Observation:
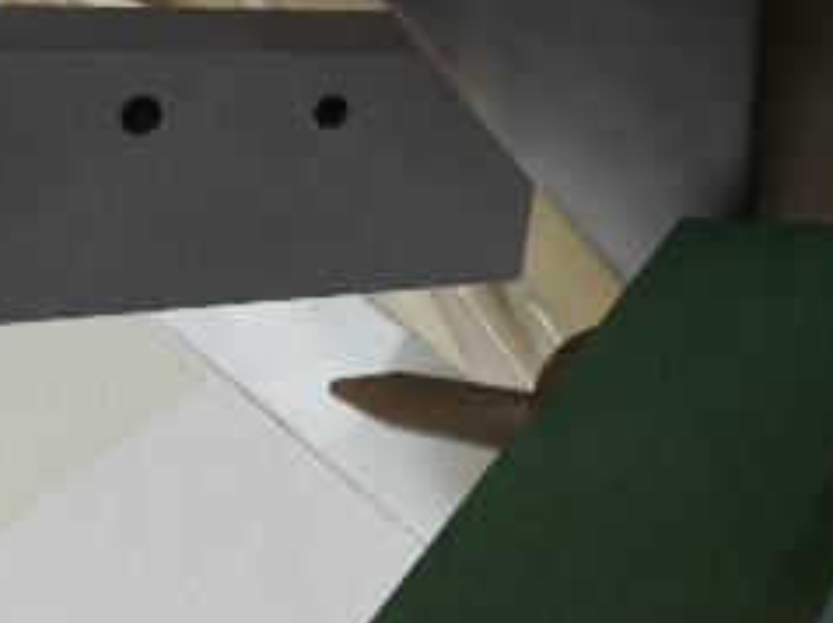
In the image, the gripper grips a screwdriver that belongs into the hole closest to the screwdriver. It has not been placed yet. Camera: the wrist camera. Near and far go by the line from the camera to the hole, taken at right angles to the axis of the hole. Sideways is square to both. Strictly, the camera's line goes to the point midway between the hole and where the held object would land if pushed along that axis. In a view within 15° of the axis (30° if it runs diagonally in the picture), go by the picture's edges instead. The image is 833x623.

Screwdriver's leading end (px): x=336, y=388
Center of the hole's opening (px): x=141, y=115
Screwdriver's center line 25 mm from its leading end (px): x=488, y=416
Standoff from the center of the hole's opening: 93.5 mm
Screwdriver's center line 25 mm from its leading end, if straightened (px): x=427, y=535
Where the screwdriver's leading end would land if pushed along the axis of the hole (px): x=153, y=93

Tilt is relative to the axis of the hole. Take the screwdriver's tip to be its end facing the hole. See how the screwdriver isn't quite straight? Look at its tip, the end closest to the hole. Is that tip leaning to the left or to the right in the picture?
Left

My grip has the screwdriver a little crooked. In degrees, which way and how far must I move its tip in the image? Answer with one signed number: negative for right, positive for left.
-24°

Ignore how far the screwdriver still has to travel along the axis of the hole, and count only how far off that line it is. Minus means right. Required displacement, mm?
3.5 mm

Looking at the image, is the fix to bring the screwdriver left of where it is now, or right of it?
The fix is to bring it left.

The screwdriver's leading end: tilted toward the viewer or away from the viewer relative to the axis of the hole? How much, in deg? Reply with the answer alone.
Away, 12°

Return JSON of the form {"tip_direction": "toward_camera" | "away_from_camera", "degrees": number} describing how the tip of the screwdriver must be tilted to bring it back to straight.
{"tip_direction": "toward_camera", "degrees": 12}
